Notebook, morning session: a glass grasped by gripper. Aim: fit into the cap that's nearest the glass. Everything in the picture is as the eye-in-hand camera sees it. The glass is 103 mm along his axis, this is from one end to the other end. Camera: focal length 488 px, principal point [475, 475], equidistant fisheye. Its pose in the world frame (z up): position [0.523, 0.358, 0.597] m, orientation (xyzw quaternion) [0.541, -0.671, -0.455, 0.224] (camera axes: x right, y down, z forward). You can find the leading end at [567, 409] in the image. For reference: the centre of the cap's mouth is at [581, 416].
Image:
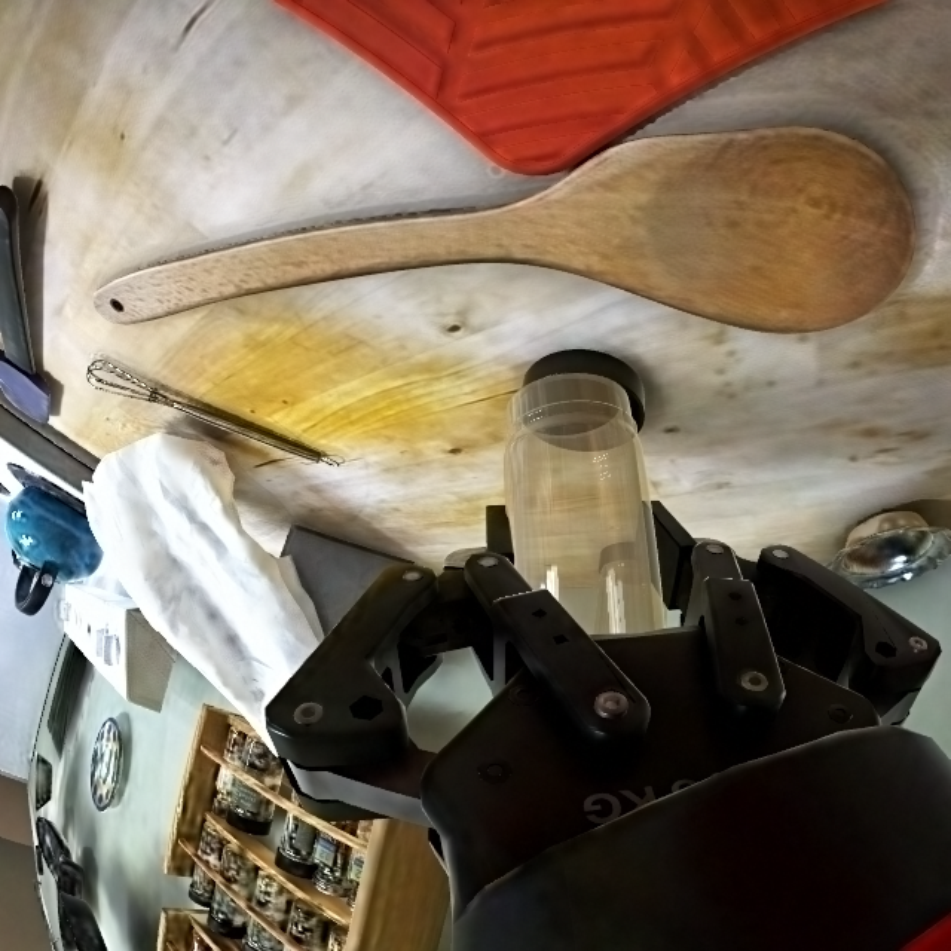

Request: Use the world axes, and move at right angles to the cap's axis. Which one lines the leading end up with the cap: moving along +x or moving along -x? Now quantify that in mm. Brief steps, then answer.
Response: Move right ≈ 5.2 mm, along [-0.22, -0.98, 0.00]
Move to the far side ≈ 11.0 mm, along [-0.98, 0.22, 0.00]
x: 5.2 × -0.22 + 11.0 × -0.98 = -11.9 mm
=> 11.9 mm -x
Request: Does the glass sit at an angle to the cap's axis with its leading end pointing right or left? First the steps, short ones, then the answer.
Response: Leading end at [567, 409]
50 mm back along its center line: [581, 543]
If it were straight, that would be at [552, 536]
The difference has a component of 29.6 px right
At about 3.17 px/mm, that's 29.6 / 3.17 = 9.3 mm
Its rear end leans asin(9.3 / 50) = 11° that way, so its leading end points left
=> left
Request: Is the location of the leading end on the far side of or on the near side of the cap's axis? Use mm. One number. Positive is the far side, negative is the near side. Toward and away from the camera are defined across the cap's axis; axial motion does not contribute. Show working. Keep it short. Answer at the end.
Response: Leading end at [567, 409], cap at [581, 416]
Gap along the axis ≈ 6.1 mm
Pushed straight in, it lands at [569, 396]
Its miss has a component of 18.3 px to the near side
Scale that way ≈ 1.67 px/mm
Offset = 18.3 / 1.67 = 11.0 mm
=> -11.0
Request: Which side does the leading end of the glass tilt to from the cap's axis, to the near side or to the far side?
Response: near side
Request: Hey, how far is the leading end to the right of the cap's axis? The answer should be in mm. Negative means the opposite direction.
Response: -5.2
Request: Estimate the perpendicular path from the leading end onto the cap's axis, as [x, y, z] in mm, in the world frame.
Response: [-11.9, -2.7, 0.0]
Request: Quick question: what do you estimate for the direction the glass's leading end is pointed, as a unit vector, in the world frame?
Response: [0.15, 0.16, -0.98]
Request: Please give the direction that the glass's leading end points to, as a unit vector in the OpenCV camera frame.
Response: [-0.01, -0.91, 0.41]
